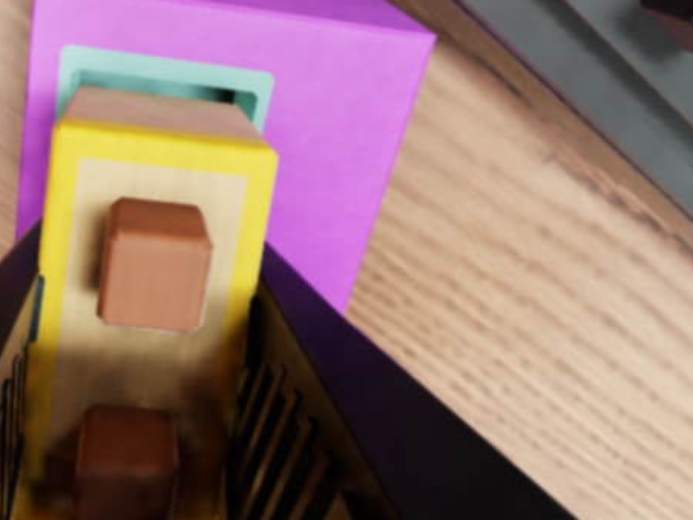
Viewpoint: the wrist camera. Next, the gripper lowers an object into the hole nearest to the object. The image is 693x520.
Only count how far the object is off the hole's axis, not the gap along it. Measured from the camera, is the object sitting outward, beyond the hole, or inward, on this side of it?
Inward

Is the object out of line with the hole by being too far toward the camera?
Yes

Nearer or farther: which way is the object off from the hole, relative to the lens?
Nearer

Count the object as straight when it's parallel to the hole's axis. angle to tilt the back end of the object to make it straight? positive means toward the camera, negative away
-11.8°
